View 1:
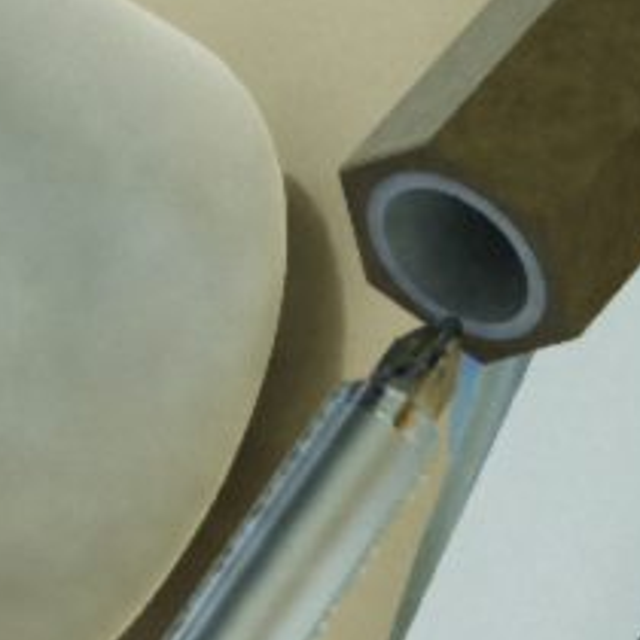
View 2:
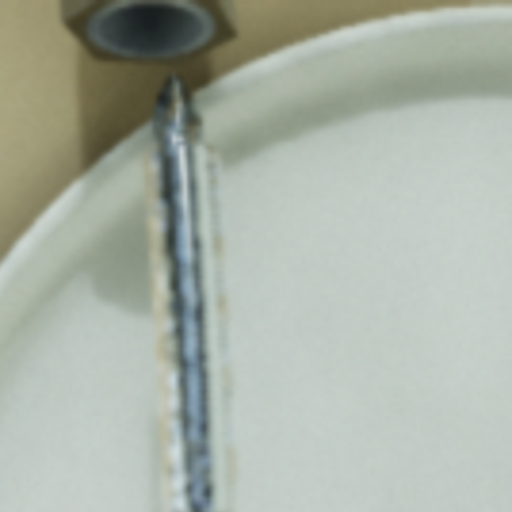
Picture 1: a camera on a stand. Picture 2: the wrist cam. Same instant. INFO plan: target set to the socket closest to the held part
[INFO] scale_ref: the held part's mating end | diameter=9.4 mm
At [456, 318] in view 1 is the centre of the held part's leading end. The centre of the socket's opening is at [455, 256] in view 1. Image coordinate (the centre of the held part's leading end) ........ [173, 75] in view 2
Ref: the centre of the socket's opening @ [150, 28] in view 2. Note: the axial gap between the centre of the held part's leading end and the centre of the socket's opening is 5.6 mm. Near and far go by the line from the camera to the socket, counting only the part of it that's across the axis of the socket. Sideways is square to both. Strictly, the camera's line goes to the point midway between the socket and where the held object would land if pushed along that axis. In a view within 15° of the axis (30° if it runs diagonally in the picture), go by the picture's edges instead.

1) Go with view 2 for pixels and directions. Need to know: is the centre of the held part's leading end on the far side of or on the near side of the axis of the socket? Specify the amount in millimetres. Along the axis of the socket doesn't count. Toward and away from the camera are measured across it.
far side, 2.9 mm

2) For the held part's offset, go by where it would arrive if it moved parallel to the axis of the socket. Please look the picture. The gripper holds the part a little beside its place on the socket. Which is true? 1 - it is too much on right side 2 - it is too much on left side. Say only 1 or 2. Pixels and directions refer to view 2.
1

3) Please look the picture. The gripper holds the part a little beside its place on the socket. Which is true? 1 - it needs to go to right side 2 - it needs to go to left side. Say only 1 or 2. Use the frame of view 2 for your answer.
2

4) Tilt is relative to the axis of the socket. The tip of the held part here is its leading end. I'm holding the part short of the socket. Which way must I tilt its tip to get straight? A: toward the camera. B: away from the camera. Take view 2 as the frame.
B

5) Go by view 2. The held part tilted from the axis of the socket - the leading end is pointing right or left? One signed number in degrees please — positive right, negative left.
-0.4
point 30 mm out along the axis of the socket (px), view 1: [234, 508]
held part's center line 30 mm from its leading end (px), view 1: [265, 602]
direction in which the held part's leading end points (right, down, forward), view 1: [0.47, -0.69, 0.55]
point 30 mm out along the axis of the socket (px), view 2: [166, 238]
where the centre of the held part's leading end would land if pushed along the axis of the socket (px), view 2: [170, 39]
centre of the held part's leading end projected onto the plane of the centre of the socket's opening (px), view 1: [497, 272]

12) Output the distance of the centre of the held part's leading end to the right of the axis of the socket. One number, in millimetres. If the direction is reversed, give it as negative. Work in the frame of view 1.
3.1

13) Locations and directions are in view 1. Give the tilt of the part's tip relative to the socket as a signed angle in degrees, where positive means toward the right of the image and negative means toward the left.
-5.8°

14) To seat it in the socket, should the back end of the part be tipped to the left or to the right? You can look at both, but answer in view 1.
left
